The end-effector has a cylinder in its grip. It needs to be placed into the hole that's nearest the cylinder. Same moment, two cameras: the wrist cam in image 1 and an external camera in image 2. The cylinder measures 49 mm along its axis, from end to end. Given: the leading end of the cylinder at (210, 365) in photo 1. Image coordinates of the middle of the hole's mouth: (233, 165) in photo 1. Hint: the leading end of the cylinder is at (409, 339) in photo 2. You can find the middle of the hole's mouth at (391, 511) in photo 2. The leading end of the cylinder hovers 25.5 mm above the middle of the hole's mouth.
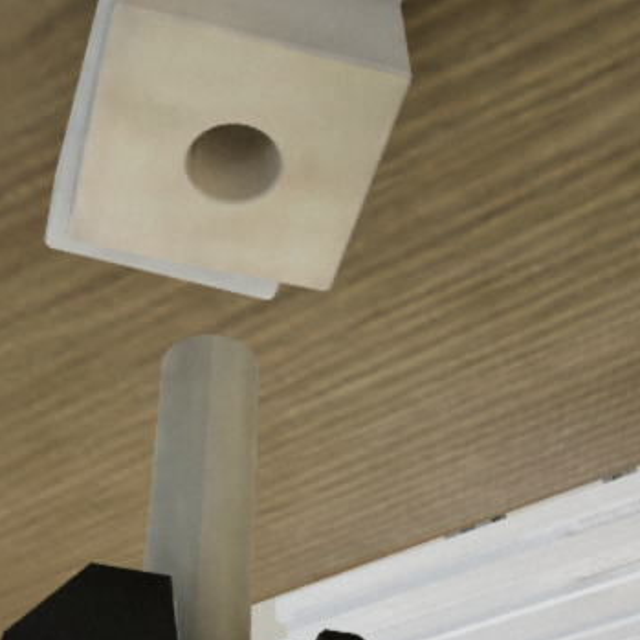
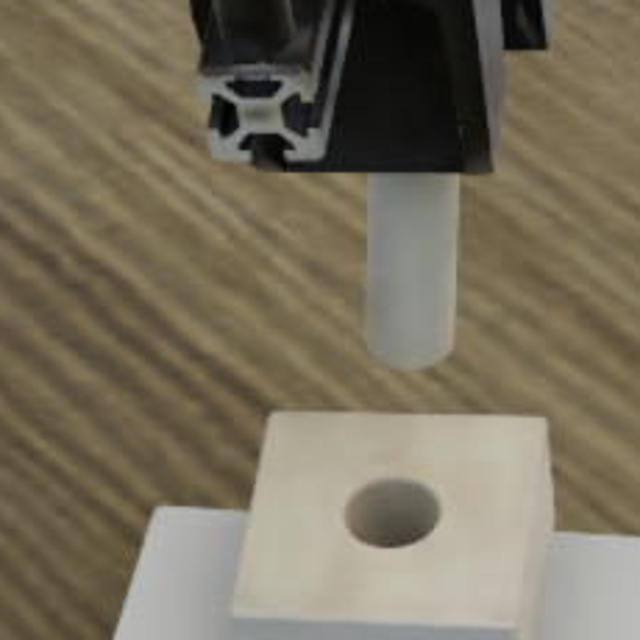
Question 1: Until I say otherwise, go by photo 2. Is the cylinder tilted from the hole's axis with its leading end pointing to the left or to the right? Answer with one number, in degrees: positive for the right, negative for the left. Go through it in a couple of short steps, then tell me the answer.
Leading end at (409, 339)
20 mm back along its center line: (413, 192)
If it were straight, that would be at (395, 190)
The difference has a component of 18.1 px to the right
At about 10.34 px/mm, that's 18.1 / 10.34 = 1.8 mm
Its rear end leans asin(1.8 / 20) = 5° that way, so its leading end points to the left
Answer: -5

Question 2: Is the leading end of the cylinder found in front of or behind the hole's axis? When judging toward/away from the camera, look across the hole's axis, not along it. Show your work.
Photo 2: leading end at (409, 339), hole at (391, 511)
Photo 1: leading end at (210, 365), hole at (233, 165)
Let g be the gap along the axis, d the offset away from photo 2's camera, and s the offset to the right in photo 2
s ≈ 3.5 mm
In photo 2 it looks 16.8 mm out along the axis: 0.71 g + 0.71 d = 16.8
In photo 1 it looks -1.9 mm across the axis (right is positive): 1.0 d - 0.05 s = -1.9
Solving: g = 25.4 mm, d = -1.7 mm
Answer: in front

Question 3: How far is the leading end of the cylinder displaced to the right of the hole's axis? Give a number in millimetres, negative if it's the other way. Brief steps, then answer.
Leading end at (409, 339), hole at (391, 511)
Gap along the axis ≈ 25.5 mm
Pushed straight in, it lands at (427, 520)
Its miss has a component of 34.3 px to the right
Scale that way ≈ 9.87 px/mm
Offset = 34.3 / 9.87 = 3.5 mm
Answer: +3.5

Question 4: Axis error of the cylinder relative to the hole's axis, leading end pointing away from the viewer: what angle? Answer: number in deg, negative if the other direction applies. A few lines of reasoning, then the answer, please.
Leading end at (409, 339)
20 mm back along its center line: (413, 192)
If it were straight, that would be at (395, 190)
The difference has a component of 3.3 px toward the viewer
At about 6.97 px/mm, that's 3.3 / 6.97 = 0.5 mm
Its rear end leans asin(0.5 / 20) = 1° that way, so its leading end points away from the viewer
Answer: +1

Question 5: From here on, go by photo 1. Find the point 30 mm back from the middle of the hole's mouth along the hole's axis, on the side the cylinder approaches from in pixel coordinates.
(231, 375)

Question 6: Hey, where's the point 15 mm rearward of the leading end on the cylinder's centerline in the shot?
(202, 504)

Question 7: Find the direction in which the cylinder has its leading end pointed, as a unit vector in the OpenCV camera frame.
[0.04, -0.79, 0.61]

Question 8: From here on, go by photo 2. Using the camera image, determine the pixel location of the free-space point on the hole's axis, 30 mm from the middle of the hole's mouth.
(370, 297)

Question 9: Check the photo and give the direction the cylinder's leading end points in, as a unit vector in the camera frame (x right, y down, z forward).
[0.01, 0.70, 0.71]

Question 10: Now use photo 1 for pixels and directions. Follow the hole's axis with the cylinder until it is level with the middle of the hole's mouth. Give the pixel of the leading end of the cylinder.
(215, 192)
